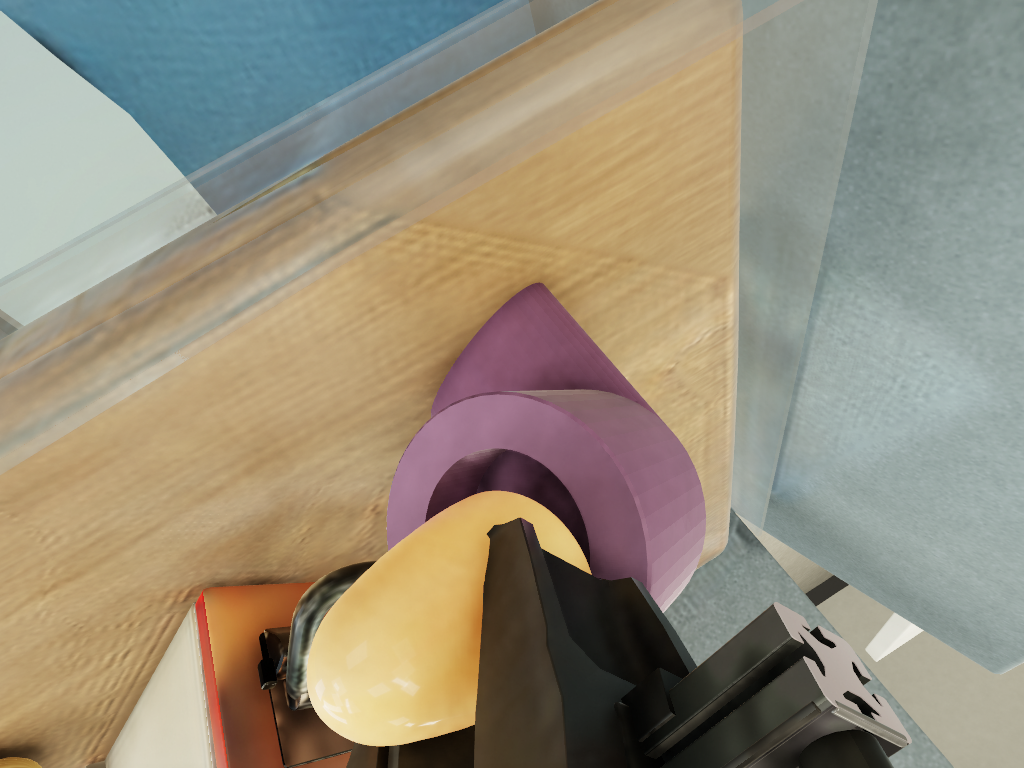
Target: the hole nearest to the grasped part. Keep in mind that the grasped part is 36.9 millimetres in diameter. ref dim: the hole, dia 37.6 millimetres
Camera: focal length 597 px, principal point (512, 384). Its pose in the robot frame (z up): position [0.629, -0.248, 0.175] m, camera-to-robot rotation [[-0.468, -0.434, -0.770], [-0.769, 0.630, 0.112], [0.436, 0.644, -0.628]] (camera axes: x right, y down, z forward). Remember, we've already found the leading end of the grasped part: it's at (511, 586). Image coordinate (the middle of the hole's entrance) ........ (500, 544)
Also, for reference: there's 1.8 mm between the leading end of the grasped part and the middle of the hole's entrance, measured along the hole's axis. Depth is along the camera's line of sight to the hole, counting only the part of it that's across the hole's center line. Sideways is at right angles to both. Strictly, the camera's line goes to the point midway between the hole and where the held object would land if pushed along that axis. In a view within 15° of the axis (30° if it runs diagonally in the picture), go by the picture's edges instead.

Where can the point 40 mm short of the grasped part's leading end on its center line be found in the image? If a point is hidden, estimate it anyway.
(352, 679)

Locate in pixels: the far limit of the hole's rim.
(434, 580)

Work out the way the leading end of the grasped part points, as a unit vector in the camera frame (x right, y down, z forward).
[0.52, -0.02, 0.85]

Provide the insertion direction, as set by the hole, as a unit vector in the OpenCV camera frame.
[0.51, 0.00, 0.86]

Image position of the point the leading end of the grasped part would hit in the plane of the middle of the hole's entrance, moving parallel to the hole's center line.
(515, 583)

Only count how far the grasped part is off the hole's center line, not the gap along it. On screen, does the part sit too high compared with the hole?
No

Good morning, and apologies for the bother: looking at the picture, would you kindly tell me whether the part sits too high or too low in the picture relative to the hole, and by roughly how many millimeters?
Too low, by 8 mm

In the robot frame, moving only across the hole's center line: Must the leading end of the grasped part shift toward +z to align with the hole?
No

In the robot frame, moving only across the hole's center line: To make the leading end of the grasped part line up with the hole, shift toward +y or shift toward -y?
-y

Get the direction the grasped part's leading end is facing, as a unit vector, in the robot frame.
[-0.89, -0.32, -0.32]

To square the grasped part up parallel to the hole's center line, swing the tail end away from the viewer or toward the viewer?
Toward

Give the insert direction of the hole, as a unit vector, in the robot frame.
[-0.90, -0.29, -0.32]

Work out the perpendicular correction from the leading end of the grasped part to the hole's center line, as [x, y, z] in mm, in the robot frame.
[3.1, -1.9, -6.9]

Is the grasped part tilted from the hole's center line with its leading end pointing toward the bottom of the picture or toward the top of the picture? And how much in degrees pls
0 degrees

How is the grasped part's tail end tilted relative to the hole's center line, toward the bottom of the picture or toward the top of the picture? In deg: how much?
0 degrees
